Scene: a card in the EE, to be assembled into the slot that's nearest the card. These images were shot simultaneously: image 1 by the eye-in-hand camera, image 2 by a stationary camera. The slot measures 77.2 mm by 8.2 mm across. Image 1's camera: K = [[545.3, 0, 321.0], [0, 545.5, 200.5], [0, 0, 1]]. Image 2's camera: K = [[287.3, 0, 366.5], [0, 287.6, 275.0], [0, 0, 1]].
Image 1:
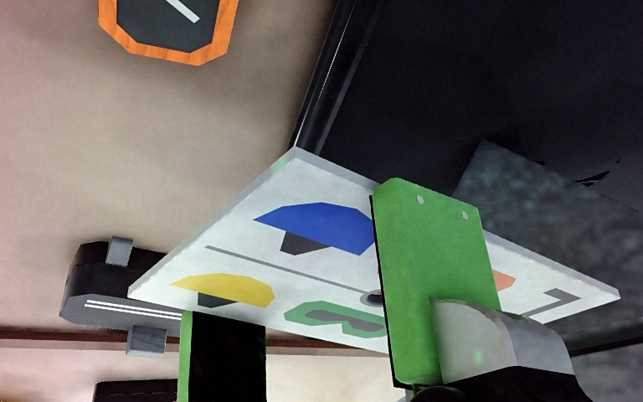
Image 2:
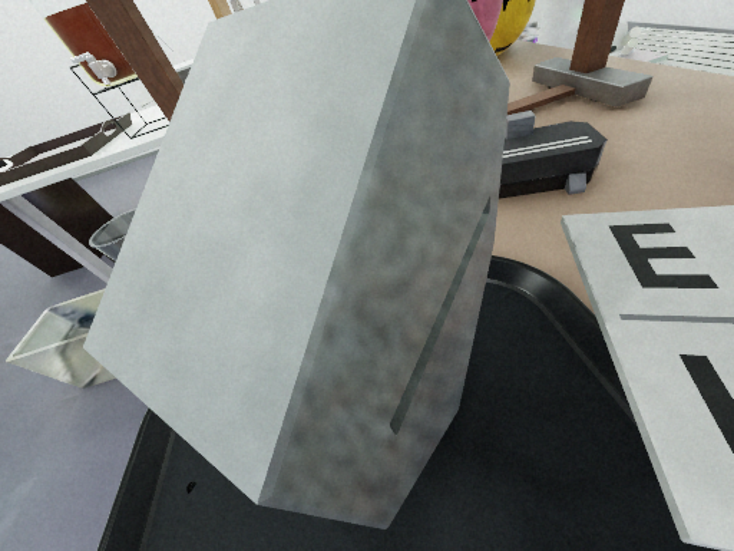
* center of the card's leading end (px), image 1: (509, 330)
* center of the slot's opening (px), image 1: (539, 351)
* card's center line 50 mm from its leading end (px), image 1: (397, 296)
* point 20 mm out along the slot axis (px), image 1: (522, 338)
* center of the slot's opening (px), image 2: (454, 288)
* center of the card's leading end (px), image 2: (600, 320)
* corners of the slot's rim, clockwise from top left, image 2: (490, 193), (489, 213), (396, 437), (389, 425)
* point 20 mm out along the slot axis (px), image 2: (538, 308)
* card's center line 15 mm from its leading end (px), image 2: (689, 323)
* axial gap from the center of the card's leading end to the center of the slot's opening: 31.7 mm
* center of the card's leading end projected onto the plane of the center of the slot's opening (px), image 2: (454, 286)
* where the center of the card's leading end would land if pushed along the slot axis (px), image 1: (536, 351)
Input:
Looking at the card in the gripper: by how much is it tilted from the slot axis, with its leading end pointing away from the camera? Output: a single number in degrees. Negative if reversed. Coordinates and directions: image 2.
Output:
-12
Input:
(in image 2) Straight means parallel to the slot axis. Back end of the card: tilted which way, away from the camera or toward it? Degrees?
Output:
Away from the camera, 12°
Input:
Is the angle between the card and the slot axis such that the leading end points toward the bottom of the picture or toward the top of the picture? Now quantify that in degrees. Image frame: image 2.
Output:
down, 13°
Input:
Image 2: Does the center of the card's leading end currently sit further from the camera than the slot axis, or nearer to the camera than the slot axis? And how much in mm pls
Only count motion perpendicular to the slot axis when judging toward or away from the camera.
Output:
further, 0.5 mm
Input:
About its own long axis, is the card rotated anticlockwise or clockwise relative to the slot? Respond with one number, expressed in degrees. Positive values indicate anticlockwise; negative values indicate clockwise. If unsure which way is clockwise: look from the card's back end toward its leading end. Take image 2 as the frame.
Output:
-1
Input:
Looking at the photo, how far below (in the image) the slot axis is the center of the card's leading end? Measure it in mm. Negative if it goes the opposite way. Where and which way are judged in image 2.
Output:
-0.6
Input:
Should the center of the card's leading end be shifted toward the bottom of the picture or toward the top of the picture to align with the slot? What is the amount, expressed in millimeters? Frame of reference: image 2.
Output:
down, 0.6 mm
